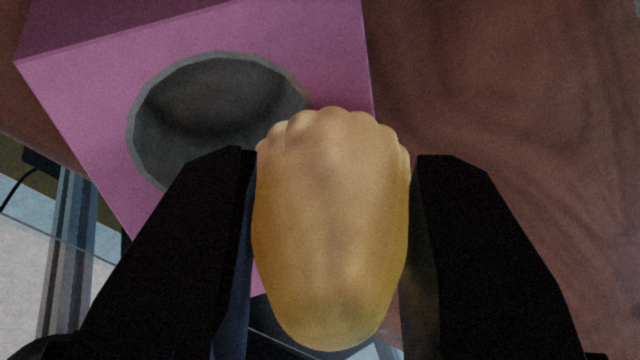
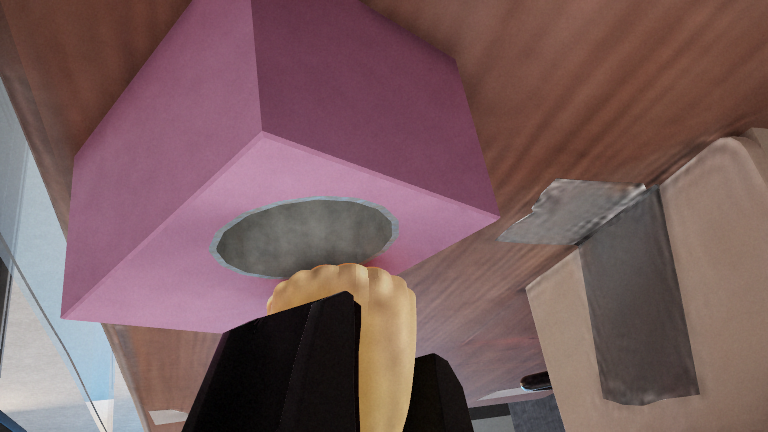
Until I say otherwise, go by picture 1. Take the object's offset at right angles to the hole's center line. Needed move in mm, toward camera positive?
11 mm

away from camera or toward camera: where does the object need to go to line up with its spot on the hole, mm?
toward camera, 11 mm

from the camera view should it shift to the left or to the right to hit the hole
to the left

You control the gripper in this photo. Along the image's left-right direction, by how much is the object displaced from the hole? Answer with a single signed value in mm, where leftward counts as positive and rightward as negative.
-17 mm

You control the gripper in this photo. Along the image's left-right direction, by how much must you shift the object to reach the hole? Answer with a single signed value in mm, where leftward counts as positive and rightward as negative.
+17 mm

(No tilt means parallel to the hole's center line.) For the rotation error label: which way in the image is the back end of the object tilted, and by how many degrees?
Left, 14°

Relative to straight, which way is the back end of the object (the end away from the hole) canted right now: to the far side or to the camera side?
Camera side

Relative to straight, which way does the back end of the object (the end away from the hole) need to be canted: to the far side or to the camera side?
Far side
